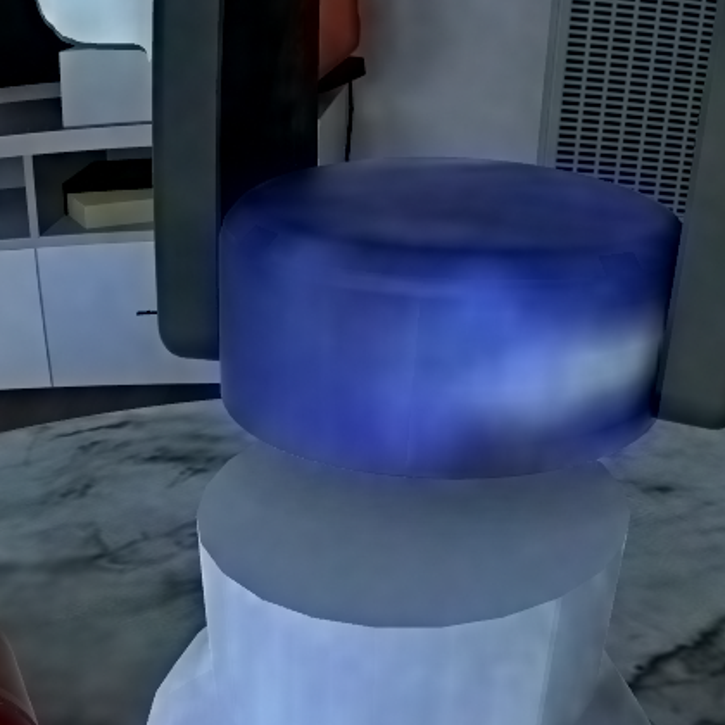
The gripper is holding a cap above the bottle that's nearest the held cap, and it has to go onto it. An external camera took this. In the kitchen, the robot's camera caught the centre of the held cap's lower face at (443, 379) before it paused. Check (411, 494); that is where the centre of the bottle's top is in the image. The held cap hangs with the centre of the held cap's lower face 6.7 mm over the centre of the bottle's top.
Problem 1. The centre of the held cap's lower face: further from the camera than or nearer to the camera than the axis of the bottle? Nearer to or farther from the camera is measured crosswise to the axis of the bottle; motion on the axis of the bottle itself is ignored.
further
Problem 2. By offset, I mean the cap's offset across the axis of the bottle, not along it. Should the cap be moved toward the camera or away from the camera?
toward the camera
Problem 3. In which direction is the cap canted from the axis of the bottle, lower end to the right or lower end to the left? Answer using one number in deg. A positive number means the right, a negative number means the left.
0
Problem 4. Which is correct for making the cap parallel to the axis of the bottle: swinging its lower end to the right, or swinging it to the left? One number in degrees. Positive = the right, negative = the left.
0
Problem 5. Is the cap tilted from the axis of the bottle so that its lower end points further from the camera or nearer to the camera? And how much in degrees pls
0°
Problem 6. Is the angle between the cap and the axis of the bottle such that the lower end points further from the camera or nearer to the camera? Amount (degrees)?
0°
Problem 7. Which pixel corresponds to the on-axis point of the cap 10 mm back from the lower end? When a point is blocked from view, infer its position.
(449, 270)
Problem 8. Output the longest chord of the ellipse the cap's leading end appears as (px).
440
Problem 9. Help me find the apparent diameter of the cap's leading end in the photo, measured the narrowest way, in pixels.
173
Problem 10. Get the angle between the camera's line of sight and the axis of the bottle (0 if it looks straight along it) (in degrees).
61
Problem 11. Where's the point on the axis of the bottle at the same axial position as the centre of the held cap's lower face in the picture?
(413, 422)
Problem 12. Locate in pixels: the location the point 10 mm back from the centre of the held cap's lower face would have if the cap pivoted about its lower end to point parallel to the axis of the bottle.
(449, 271)
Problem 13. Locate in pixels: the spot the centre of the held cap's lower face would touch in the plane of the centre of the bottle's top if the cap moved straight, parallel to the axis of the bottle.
(440, 446)
